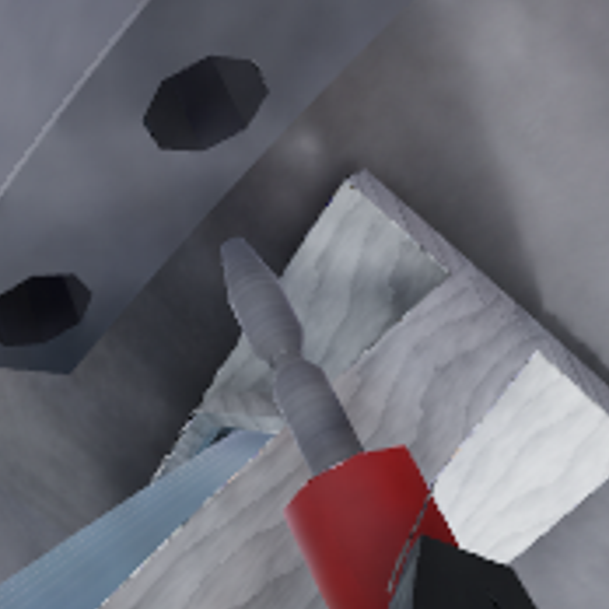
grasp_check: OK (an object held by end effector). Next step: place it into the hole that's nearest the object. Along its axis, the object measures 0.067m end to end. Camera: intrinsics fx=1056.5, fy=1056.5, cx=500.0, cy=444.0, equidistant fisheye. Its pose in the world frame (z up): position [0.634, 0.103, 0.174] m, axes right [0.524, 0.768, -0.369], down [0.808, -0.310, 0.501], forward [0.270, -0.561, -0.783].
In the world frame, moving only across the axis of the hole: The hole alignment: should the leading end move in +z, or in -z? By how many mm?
-z, 1.3 mm

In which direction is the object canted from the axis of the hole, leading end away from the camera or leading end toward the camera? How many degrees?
toward, 1°

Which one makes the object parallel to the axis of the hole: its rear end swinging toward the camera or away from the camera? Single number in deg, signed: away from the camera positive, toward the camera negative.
-1

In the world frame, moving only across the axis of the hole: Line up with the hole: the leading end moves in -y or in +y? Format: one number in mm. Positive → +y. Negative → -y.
4.8

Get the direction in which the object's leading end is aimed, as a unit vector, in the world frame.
[-0.84, -0.27, -0.47]

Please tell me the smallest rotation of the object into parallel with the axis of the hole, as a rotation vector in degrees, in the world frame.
[0, -1, 1]

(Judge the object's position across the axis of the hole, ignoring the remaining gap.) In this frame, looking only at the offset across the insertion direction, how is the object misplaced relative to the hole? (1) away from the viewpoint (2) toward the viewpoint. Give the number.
1

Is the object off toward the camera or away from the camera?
away from the camera

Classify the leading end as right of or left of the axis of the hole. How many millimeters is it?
left, 4.3 mm

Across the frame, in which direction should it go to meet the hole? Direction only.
right

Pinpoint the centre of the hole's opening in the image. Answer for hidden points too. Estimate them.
(206, 105)

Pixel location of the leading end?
(231, 243)

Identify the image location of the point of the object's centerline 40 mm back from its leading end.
(382, 550)

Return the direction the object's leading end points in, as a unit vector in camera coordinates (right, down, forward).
[-0.47, -0.83, 0.29]

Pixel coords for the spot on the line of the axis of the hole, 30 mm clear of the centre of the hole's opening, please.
(300, 293)

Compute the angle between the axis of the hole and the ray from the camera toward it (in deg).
48°

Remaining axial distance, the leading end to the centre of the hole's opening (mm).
18.4 mm

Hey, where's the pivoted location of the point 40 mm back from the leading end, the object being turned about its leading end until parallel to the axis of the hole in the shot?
(382, 548)

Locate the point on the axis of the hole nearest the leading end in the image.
(260, 214)

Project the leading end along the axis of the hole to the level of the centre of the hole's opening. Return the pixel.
(180, 133)
